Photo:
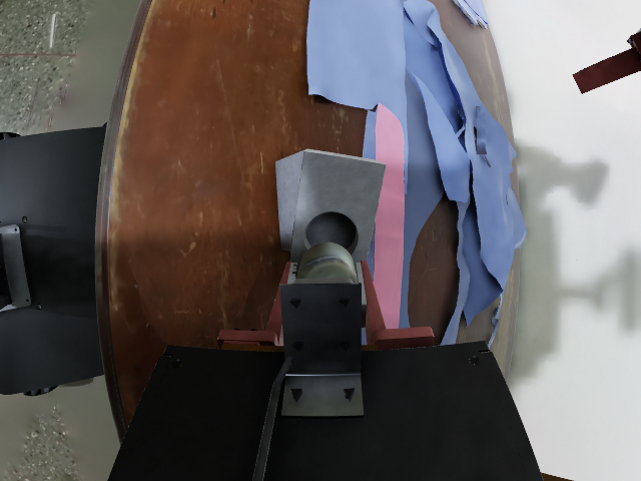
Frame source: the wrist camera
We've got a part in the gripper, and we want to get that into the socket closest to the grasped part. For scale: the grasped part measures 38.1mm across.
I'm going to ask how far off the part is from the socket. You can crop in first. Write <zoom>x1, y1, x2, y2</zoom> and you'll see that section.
<zoom>250, 170, 440, 360</zoom>
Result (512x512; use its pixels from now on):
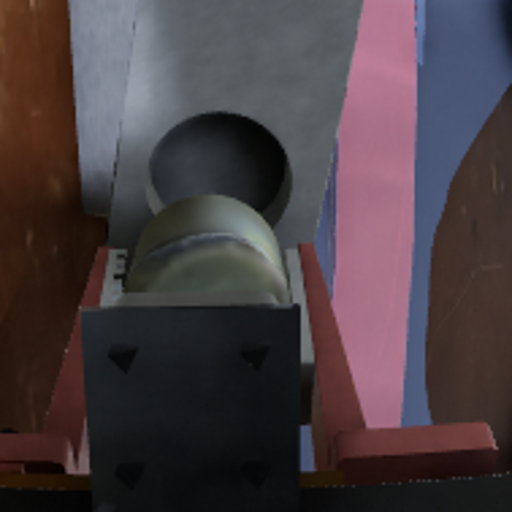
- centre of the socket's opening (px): (218, 183)
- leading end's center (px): (207, 263)
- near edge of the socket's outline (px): (215, 111)
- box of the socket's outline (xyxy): [145, 111, 292, 251]
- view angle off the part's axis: 18 deg
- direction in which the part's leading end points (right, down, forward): [0.03, -0.22, 0.98]
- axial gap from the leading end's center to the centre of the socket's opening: 7.5 mm
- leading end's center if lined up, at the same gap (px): (219, 192)
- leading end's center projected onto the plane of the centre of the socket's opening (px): (207, 252)
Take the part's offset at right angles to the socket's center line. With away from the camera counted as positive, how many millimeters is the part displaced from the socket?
19.5 mm
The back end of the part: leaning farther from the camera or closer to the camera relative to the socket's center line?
closer
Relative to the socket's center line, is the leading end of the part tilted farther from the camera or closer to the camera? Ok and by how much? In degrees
6 deg farther
